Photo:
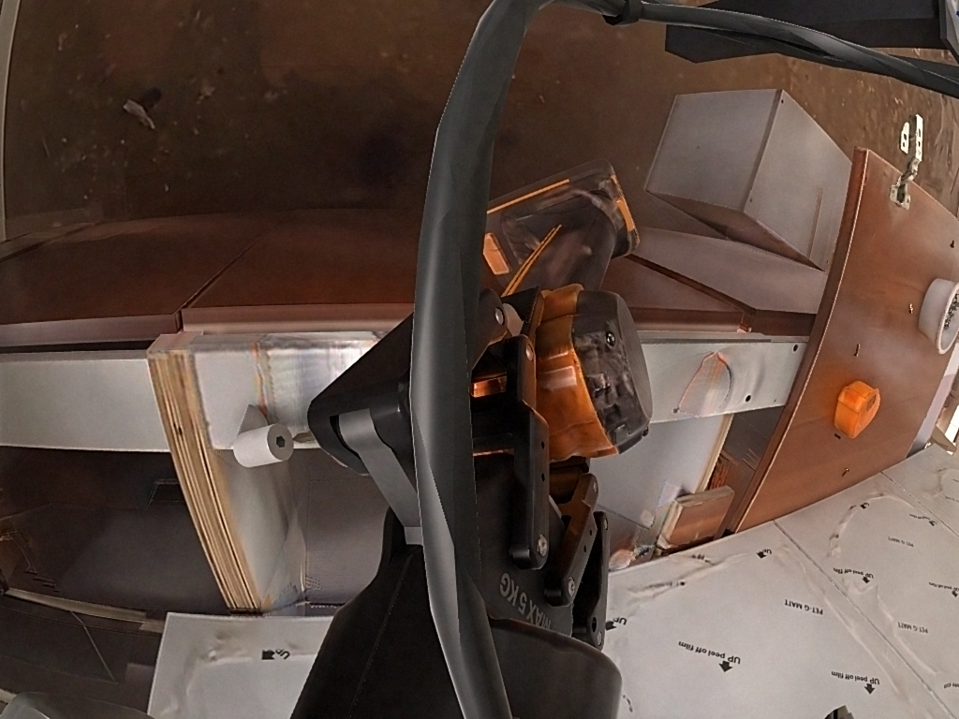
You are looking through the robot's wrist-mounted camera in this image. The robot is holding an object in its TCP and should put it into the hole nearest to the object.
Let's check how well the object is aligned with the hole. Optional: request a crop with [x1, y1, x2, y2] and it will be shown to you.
[240, 390, 340, 490]
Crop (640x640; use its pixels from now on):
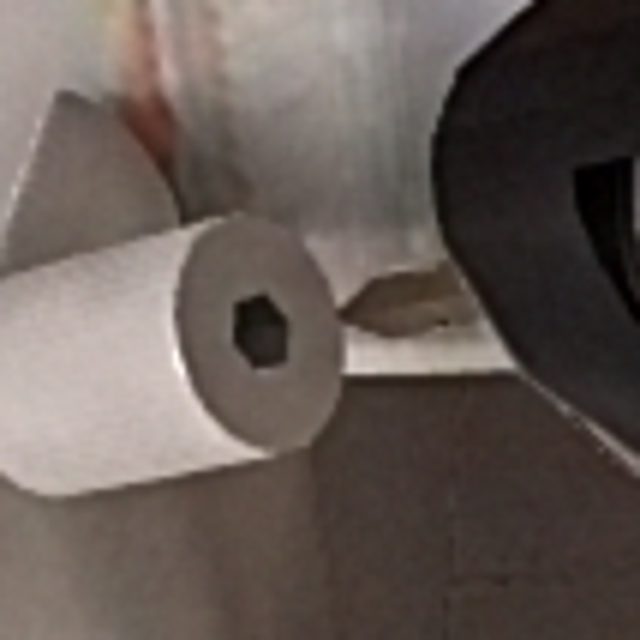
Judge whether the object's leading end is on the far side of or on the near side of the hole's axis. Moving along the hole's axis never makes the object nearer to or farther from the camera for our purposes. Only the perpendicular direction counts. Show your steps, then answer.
Leading end at (343, 315), hole at (261, 333)
Gap along the axis ≈ 3.0 mm
Pushed straight in, it lands at (321, 320)
Its miss has a component of 61.2 px to the far side
Scale that way ≈ 7.58 px/mm
Offset = 61.2 / 7.58 = 8.1 mm
Final answer: Far side
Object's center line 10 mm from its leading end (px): (409, 300)
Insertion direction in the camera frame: [-0.91, 0.26, 0.34]
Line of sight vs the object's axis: 39°
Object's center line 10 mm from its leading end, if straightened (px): (418, 297)
